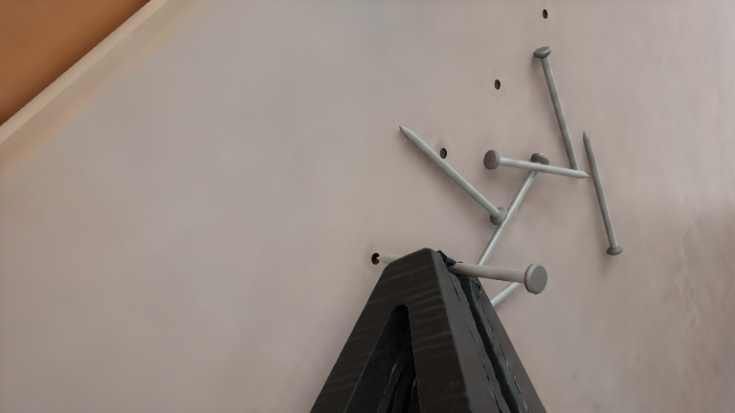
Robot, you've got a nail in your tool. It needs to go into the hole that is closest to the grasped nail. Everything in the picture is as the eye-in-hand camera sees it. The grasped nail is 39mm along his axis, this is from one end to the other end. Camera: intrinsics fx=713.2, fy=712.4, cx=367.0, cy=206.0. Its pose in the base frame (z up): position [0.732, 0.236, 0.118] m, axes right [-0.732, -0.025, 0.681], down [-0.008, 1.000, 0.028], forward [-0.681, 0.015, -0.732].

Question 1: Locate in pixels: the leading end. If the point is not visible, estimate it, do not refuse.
(377, 258)
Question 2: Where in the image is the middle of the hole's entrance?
(375, 258)
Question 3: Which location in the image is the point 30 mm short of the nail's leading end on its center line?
(496, 273)
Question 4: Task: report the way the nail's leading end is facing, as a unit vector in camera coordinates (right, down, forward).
[-0.62, -0.02, 0.79]
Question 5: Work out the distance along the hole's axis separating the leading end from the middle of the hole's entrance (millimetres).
7.1 mm
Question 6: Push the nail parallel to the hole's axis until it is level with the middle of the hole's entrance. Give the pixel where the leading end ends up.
(352, 255)
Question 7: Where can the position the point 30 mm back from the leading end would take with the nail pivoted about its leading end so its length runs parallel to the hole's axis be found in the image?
(506, 273)
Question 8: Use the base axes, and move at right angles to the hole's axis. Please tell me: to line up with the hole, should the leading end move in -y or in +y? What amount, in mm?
+y, 1.0 mm
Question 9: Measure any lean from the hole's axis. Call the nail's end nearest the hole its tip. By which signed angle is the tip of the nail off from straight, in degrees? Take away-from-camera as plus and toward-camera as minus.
+5°
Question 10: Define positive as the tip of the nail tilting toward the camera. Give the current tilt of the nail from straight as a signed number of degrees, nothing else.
-5
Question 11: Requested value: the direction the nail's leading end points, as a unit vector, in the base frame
[-0.08, 0.00, -1.00]
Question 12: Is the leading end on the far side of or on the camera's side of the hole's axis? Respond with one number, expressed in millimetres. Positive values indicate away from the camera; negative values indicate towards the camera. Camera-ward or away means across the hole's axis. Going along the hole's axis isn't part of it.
-6.4
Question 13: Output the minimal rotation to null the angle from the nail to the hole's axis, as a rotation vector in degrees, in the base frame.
[0, -5, 0]
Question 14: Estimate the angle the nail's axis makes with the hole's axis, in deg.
5 deg
